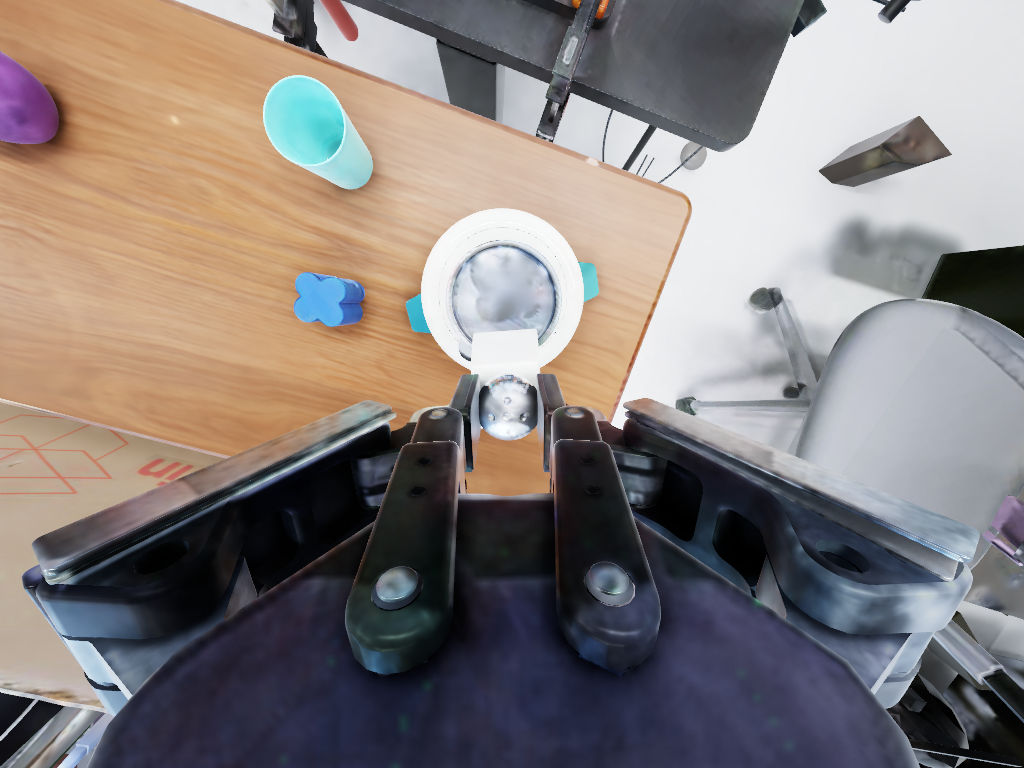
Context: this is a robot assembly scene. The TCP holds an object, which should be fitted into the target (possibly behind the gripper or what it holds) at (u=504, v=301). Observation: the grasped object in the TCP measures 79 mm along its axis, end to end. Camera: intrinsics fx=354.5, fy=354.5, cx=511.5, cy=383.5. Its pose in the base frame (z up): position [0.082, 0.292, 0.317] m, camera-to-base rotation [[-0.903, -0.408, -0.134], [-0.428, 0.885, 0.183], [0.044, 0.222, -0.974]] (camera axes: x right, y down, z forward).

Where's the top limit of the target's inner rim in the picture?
(503, 246)

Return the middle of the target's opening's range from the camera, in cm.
20.2 cm

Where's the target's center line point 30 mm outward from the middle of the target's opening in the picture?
(505, 301)

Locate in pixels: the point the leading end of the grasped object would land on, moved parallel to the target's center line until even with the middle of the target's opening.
(506, 360)

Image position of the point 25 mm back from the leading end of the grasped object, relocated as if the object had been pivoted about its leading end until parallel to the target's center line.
(508, 368)

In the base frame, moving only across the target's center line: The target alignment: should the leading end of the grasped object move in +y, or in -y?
-y

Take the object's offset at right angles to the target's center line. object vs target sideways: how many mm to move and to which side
1.4 mm, left

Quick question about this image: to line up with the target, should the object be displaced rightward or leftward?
It should be displaced leftward.

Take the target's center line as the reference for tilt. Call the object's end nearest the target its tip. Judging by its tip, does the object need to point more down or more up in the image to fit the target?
down

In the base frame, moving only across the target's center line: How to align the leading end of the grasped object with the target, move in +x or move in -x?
+x

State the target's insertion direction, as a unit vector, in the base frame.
[0.00, 0.00, -1.00]

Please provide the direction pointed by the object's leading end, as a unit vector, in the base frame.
[0.03, -0.11, -0.99]

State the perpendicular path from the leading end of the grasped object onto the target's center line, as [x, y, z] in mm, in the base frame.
[15.3, -29.0, 0.0]

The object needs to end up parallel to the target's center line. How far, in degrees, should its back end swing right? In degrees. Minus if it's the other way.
1

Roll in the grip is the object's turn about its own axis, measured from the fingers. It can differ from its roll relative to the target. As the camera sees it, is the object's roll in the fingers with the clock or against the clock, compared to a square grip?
against the clock

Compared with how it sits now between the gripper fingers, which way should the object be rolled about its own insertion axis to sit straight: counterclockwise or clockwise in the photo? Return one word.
clockwise

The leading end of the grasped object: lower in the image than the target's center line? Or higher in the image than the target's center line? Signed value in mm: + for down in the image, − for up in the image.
32.8

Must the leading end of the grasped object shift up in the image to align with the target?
Yes
